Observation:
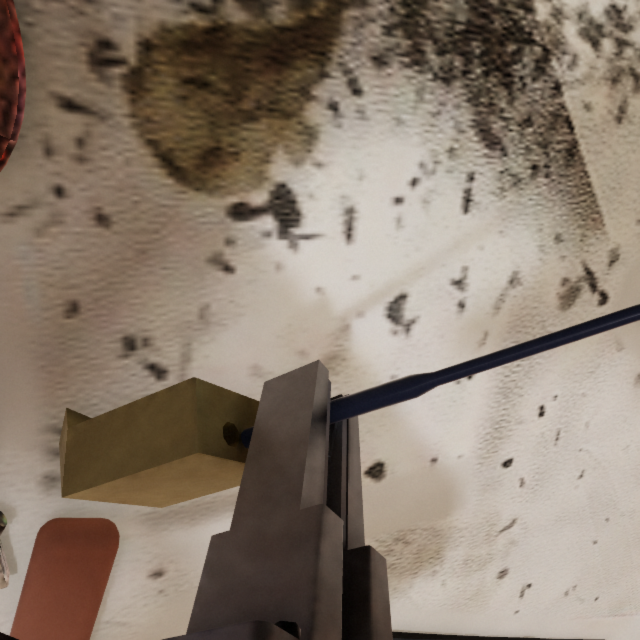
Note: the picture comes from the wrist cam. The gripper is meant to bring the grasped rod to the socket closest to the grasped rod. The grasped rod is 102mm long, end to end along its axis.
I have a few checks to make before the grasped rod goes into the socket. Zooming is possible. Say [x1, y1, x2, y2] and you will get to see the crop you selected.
[200, 380, 300, 480]
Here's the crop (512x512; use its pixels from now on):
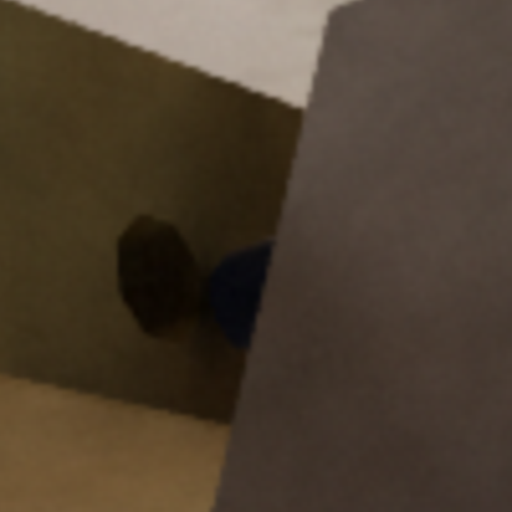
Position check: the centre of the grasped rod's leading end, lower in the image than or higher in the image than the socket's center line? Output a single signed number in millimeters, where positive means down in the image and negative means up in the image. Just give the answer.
2
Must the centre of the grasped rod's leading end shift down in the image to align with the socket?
No
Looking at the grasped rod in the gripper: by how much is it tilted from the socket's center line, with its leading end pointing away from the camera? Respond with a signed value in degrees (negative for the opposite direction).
0
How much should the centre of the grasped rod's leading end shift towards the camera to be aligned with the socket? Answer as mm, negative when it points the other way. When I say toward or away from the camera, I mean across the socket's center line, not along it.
5
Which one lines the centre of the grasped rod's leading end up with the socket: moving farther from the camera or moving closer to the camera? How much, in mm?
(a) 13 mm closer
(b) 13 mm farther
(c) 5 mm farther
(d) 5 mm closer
d
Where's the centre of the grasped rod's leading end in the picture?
(242, 303)
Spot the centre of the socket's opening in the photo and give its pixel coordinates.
(159, 278)
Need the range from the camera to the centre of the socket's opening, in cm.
14.0 cm
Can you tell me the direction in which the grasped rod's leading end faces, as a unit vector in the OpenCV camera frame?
[-0.84, 0.34, 0.42]
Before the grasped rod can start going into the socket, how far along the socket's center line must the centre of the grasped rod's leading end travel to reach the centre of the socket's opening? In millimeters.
1 mm
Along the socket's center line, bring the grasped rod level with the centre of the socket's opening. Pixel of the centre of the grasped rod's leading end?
(230, 306)
